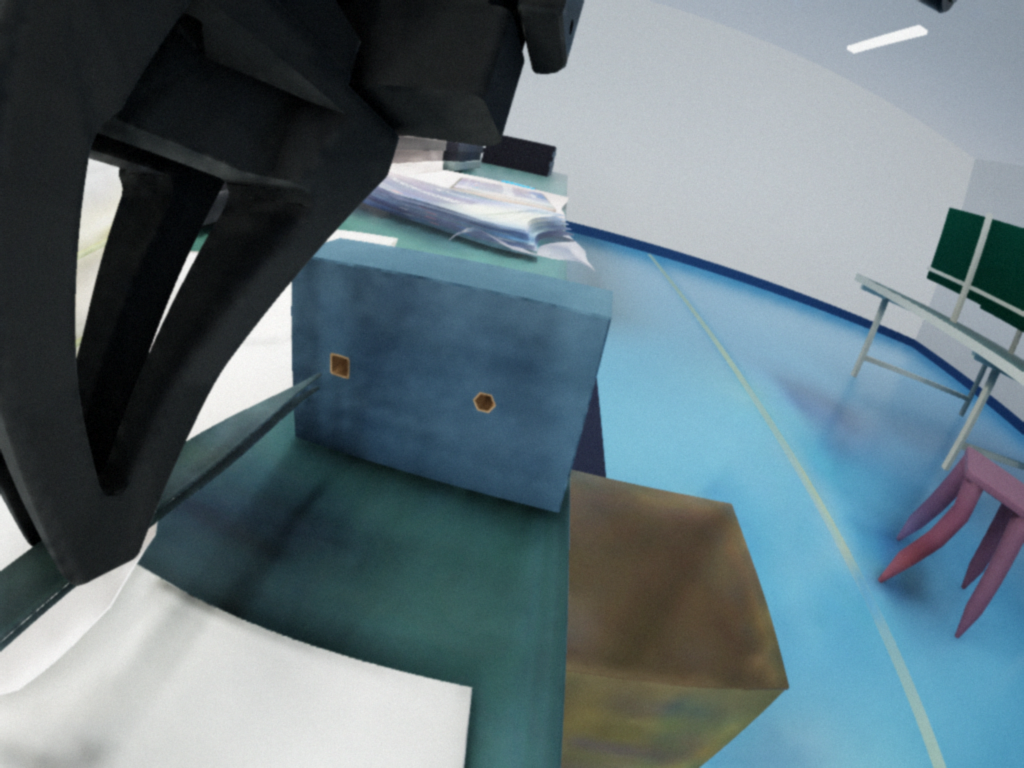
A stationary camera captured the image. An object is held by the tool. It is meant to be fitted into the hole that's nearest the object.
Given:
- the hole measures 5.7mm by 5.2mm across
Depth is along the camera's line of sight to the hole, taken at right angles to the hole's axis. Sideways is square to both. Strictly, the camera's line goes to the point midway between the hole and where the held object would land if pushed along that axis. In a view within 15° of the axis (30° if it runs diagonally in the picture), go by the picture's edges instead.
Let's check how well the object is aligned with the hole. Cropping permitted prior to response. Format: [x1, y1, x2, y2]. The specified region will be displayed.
[240, 320, 380, 460]
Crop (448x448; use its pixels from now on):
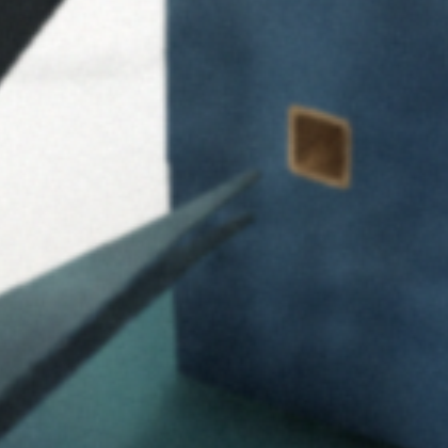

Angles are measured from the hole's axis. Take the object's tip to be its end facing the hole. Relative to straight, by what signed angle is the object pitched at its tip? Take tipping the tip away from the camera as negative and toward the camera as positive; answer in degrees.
-4°

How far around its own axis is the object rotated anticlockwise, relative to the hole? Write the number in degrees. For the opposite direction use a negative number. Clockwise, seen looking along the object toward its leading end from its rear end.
-7

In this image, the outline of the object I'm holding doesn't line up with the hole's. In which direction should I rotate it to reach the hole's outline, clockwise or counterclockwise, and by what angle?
Counterclockwise, 7°.

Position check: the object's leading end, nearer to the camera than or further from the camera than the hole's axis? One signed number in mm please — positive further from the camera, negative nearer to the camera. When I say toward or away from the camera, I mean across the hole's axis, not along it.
+0.4

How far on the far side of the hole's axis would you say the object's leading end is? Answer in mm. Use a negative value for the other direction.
+0.4

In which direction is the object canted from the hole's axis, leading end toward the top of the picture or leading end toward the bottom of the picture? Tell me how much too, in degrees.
down, 4°

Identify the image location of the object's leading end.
x=253, y=196

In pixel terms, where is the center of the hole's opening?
x=319, y=147

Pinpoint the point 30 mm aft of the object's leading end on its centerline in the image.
x=36, y=334

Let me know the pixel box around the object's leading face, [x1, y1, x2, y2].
[244, 168, 263, 223]

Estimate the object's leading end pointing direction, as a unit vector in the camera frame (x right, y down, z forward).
[0.19, -0.32, 0.93]

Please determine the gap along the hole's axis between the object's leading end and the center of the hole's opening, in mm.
10.7 mm

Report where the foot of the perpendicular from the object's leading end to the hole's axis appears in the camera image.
x=257, y=195
